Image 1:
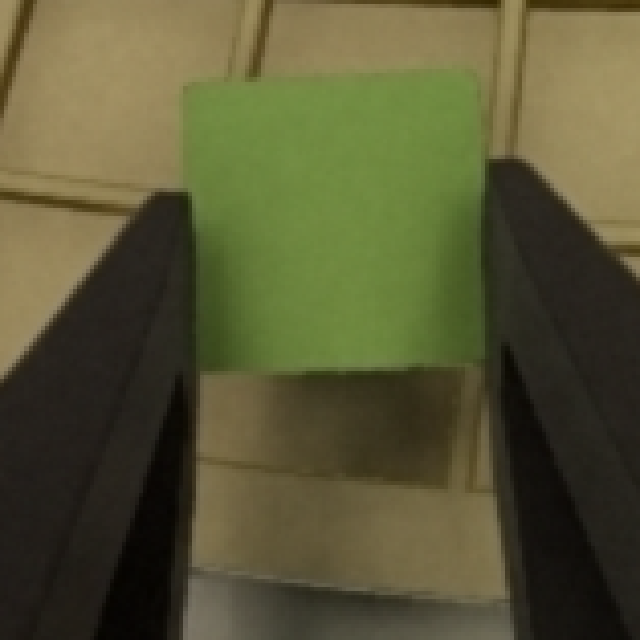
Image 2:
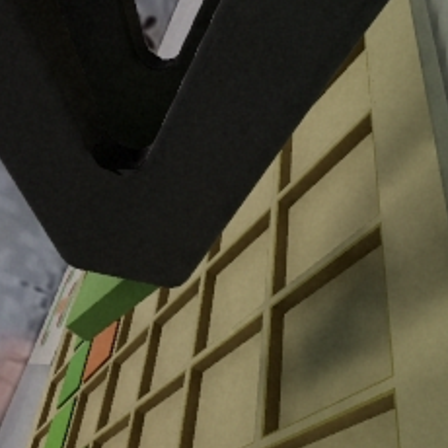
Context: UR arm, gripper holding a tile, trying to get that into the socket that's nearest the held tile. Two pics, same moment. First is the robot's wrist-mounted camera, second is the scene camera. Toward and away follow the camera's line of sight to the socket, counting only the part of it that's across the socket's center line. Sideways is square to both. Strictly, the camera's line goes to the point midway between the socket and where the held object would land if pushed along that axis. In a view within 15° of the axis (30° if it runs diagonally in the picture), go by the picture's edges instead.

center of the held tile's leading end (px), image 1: [337, 226]
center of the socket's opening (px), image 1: [326, 348]
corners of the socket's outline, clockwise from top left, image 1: [221, 218], [475, 239], [443, 485], [173, 452]
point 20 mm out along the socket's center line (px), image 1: [287, 294]
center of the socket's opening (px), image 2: [319, 333]
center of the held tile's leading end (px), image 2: [159, 245]
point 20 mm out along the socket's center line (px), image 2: [213, 275]
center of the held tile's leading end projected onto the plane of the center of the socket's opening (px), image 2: [299, 323]
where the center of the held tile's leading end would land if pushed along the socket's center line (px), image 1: [380, 309]

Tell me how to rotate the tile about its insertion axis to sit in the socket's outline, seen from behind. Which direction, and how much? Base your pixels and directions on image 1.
Clockwise, 9 degrees

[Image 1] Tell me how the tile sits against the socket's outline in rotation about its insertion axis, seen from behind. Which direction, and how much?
Counterclockwise, 9 degrees

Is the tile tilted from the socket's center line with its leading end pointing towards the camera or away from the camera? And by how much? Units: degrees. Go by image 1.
away, 13°

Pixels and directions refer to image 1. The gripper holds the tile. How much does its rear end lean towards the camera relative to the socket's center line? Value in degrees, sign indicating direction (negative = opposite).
13

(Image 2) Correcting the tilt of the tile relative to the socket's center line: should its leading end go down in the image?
no

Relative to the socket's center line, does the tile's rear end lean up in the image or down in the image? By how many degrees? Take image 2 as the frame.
up, 13°

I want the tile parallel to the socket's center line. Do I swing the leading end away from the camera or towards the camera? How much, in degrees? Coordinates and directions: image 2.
towards, 2°

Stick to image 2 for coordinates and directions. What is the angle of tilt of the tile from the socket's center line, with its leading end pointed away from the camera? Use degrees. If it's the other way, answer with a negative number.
2
